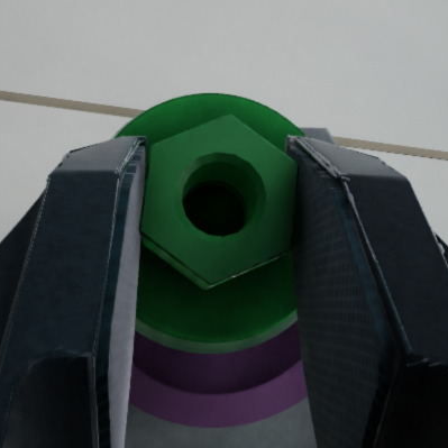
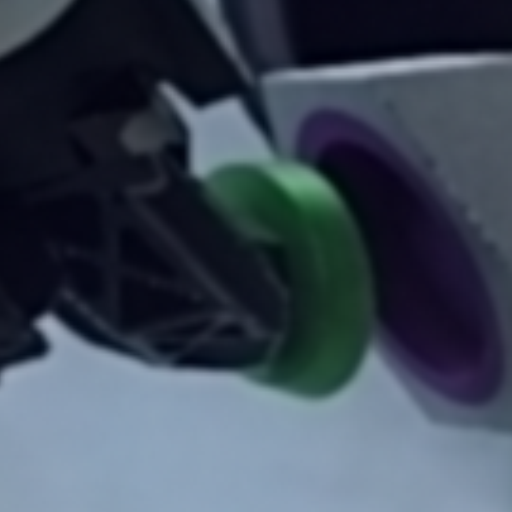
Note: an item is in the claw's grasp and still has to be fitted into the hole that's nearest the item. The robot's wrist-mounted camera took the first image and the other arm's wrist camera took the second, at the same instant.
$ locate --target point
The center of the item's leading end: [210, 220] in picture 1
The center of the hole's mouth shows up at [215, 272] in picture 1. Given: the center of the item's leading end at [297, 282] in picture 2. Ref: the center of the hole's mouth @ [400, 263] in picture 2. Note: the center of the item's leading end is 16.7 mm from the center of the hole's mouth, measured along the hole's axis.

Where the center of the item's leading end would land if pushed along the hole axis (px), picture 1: [222, 261]

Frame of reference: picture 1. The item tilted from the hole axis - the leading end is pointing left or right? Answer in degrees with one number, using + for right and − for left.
-5

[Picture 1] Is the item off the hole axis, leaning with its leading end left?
Yes
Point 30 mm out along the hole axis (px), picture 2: [220, 297]

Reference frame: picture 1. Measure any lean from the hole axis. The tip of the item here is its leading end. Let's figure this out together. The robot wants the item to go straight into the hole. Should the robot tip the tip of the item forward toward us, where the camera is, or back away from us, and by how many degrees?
Forward toward us, 22 degrees.

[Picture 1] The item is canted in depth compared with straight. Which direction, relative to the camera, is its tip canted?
Away from the camera
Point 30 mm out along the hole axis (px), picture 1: [188, 192]
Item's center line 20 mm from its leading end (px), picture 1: [219, 199]

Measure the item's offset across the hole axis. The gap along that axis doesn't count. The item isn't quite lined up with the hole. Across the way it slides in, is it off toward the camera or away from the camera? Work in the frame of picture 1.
away

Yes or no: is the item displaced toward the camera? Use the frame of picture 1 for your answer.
No
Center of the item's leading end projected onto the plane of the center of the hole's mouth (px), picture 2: [394, 264]
